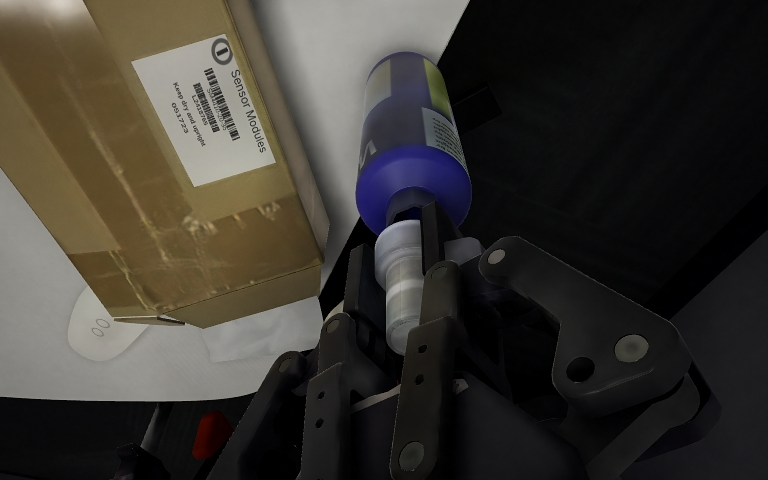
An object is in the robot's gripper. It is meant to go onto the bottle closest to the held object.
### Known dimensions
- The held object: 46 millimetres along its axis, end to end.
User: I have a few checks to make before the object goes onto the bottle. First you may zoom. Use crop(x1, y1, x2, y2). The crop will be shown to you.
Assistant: crop(340, 170, 560, 390)
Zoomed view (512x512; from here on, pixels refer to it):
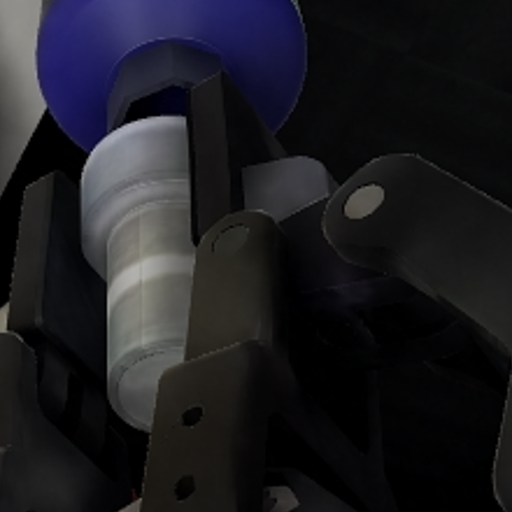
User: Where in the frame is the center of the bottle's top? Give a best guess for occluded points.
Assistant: [175, 135]
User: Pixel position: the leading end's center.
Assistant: [168, 185]
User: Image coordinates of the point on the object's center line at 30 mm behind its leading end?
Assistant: [174, 314]
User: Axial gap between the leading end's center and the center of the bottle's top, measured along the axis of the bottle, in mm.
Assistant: 11 mm
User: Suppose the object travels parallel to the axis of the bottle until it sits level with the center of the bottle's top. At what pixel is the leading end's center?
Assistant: [166, 145]
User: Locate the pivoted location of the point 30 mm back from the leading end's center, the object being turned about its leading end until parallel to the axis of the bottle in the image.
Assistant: [174, 310]
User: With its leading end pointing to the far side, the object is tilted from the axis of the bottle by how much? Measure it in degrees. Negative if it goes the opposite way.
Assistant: -1
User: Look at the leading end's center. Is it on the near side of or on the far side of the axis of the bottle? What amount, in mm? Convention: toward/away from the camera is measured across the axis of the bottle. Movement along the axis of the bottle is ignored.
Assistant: Far side, 2 mm
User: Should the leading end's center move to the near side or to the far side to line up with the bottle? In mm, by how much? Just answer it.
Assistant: Near side, 2 mm
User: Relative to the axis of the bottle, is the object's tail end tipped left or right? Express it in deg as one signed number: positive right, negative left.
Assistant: 0
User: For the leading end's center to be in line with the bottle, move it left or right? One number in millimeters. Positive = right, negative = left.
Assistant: +2
